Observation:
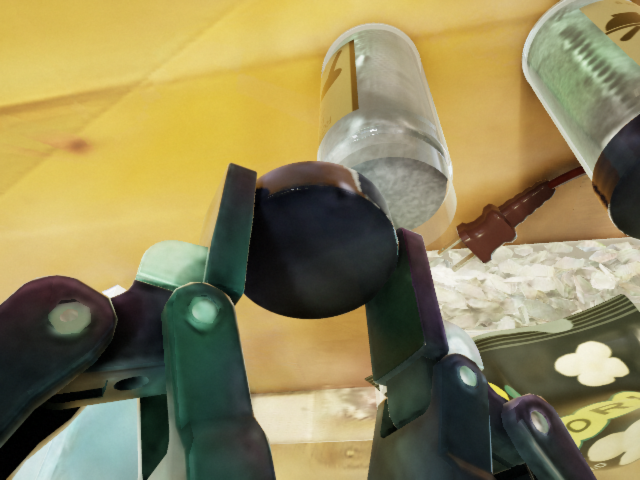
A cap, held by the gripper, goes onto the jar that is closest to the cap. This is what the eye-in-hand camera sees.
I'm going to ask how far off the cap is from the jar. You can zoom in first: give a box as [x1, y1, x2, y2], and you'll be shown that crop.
[110, 10, 490, 390]
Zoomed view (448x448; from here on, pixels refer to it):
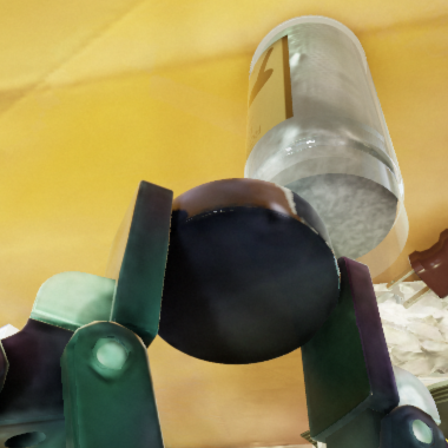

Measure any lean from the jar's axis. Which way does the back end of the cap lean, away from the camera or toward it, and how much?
Toward the camera, 9 degrees.

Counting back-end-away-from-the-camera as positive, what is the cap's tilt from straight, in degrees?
-9 degrees

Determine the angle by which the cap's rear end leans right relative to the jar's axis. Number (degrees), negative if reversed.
+5

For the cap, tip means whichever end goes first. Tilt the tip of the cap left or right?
Right

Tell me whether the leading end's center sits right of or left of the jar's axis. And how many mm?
Left, 22 mm
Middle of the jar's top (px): (324, 216)
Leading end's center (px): (237, 261)
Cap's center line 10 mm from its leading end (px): (239, 288)
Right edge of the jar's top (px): (397, 214)
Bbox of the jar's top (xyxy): [253, 156, 397, 266]
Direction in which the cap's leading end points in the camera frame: [-0.05, -0.60, 0.80]
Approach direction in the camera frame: [0.02, -0.72, 0.69]
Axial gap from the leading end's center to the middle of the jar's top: 16 mm
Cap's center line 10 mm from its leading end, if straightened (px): (236, 293)
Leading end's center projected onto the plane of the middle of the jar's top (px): (240, 217)
